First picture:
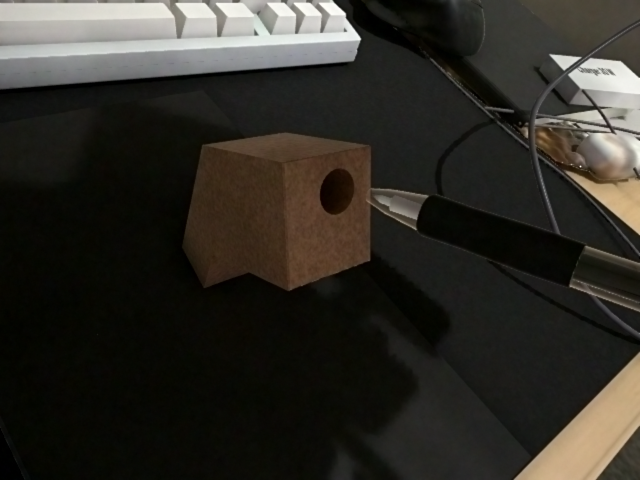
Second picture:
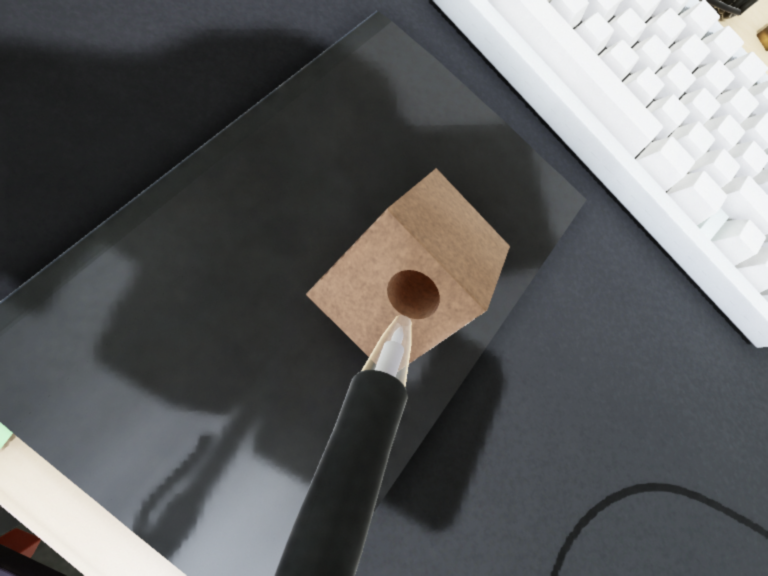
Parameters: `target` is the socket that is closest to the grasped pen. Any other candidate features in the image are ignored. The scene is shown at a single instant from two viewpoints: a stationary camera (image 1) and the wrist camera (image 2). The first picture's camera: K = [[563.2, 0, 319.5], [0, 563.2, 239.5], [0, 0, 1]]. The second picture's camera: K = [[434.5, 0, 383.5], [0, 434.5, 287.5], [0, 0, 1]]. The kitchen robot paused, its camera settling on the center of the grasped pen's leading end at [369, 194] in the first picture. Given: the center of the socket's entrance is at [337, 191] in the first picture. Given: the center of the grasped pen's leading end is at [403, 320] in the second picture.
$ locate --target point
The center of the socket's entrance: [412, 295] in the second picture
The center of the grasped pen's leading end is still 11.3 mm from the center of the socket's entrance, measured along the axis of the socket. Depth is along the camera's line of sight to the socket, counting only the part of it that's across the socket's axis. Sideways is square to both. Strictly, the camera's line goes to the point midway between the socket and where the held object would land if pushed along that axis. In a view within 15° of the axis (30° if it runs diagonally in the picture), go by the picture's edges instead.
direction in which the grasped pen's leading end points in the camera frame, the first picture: [-0.82, -0.33, 0.47]
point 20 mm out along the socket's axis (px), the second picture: [382, 340]
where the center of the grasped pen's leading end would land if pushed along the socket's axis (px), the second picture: [418, 296]
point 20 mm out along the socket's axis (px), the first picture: [389, 204]
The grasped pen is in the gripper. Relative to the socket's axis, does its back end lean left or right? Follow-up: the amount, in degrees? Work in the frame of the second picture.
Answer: right, 11°
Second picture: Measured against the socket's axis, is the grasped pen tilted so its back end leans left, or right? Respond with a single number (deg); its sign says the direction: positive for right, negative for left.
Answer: +11
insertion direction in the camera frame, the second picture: [0.37, -0.45, 0.82]
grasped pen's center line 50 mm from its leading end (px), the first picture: [555, 258]
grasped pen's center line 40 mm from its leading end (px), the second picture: [339, 506]
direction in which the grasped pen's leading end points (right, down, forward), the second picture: [0.29, -0.70, 0.66]
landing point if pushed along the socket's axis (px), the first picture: [340, 187]
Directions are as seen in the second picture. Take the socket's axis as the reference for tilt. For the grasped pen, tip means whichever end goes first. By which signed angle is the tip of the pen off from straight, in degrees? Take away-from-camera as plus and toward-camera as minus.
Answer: -14°
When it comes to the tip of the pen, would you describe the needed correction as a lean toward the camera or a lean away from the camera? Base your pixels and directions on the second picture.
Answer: Away
